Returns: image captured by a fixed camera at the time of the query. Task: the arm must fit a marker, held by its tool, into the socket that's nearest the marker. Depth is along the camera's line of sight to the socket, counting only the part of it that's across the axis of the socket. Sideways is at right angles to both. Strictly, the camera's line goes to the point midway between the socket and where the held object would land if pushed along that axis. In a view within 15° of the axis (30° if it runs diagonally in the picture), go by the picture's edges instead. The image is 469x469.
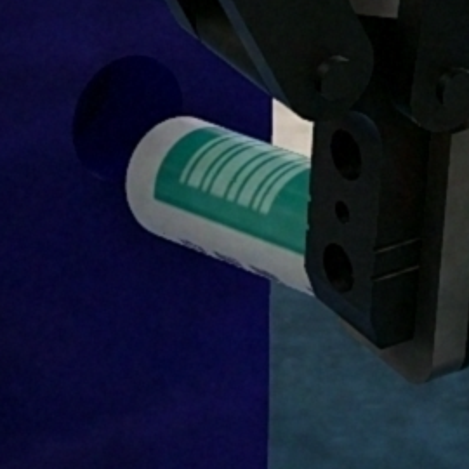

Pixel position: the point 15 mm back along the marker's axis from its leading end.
(236, 198)
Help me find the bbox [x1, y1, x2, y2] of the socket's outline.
[72, 55, 183, 182]
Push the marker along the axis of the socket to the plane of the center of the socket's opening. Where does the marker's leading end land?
(128, 152)
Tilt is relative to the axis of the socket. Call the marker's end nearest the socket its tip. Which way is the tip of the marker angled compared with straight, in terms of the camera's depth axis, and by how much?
Away from the camera, 3°
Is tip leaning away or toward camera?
away
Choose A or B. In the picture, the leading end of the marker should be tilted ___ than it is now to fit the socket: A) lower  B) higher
B
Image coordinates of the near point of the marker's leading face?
(130, 154)
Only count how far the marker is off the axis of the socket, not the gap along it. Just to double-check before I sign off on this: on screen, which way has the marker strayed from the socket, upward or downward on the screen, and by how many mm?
Downward, 4 mm
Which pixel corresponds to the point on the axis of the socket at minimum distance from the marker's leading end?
(176, 142)
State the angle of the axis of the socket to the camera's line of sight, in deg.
38°
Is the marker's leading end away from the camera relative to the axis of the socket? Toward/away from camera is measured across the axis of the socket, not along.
Yes
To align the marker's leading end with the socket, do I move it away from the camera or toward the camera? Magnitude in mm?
Toward, 3 mm
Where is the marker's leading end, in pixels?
(176, 176)
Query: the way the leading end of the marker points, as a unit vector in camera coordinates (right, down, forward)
[-0.57, -0.21, 0.80]
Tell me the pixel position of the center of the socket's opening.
(128, 118)
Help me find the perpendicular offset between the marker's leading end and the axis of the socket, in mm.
5 mm
